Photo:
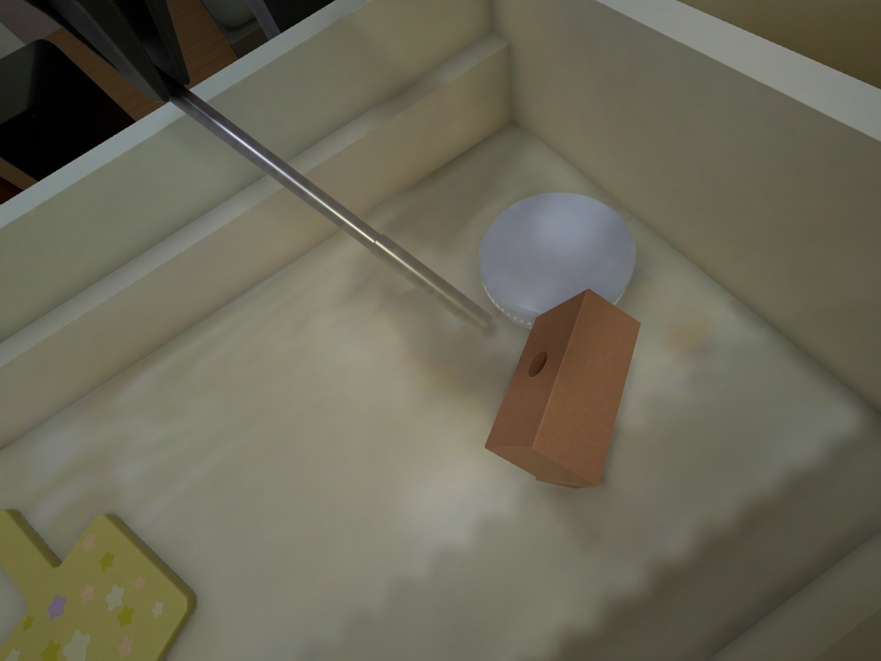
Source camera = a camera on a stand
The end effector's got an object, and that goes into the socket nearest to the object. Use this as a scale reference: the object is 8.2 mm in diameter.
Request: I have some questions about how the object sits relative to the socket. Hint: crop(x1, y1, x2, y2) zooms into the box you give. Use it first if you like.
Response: crop(370, 250, 560, 440)
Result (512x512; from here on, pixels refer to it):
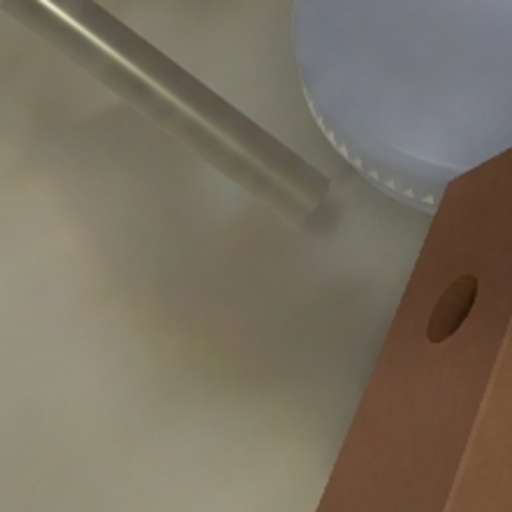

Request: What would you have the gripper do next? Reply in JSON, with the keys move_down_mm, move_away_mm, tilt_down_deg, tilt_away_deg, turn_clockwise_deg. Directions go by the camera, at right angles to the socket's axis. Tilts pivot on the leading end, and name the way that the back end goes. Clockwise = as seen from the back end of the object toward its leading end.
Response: {"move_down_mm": 2.3, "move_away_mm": -2.5, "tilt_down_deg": 5, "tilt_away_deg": -3, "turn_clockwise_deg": 0}

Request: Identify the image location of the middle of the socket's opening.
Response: (451, 308)

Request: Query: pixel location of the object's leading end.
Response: (311, 202)

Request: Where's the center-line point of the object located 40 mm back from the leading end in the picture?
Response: (76, 26)

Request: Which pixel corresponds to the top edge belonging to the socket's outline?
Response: (473, 274)

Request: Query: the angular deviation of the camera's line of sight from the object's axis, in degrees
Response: 79 degrees

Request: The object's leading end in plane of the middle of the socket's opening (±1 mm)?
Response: no

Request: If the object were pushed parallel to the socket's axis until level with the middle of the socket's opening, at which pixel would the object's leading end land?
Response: (454, 291)

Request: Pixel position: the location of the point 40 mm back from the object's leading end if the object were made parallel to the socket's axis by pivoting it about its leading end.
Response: (61, 48)

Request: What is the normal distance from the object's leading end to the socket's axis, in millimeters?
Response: 3 mm
